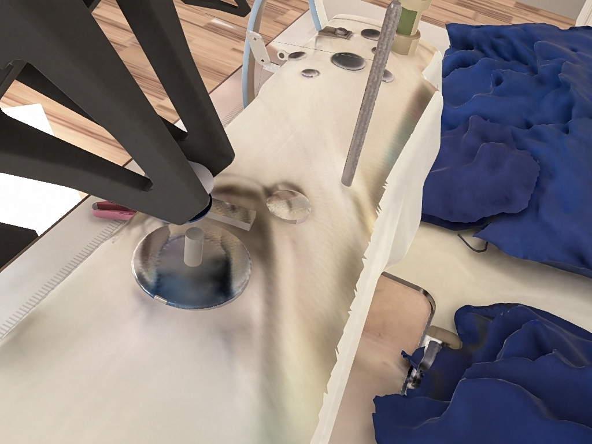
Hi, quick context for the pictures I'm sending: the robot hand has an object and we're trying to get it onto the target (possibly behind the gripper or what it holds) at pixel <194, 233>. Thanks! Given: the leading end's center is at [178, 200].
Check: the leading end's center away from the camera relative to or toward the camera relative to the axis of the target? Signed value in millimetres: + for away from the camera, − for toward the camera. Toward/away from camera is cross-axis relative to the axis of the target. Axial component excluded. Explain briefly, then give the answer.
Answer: Leading end at [178, 200], target at [194, 233]
Gap along the axis ≈ 3.4 mm
Pushed straight on, it lands at [177, 208]
Its miss has a component of 23.7 px away from the camera
Scale that way ≈ 2.22 px/mm
Offset = 23.7 / 2.22 = 10.7 mm
=> 10.7

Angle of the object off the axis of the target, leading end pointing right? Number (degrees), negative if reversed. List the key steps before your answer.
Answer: Leading end at [178, 200]
10 mm back along its center line: [179, 176]
If it were straight, that would be at [179, 176]
The difference has a component of 0.1 px left
At about 3.37 px/mm, that's 0.1 / 3.37 = 0.0 mm
Its back end leans asin(0.0 / 10) = 0° that way
=> 0

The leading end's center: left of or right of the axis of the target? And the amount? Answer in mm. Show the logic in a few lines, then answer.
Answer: Leading end at [178, 200], target at [194, 233]
Gap along the axis ≈ 3.4 mm
Pushed straight on, it lands at [177, 208]
Its miss has a component of 18.2 px left
Scale that way ≈ 3.26 px/mm
Offset = 18.2 / 3.26 = 5.6 mm
=> Left, 5.6 mm

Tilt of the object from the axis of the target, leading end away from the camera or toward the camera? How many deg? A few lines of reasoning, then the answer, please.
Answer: If it were straight, the object would be seen about 48° from end-on
It's seen about 48° from end-on
Its back end leans 48 - 48 = 0°
=> 0°

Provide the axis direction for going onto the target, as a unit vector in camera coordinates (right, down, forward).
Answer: [-0.16, 0.72, 0.67]

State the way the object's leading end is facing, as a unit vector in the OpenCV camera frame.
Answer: [-0.16, 0.72, 0.67]

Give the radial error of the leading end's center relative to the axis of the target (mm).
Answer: 12.1 mm
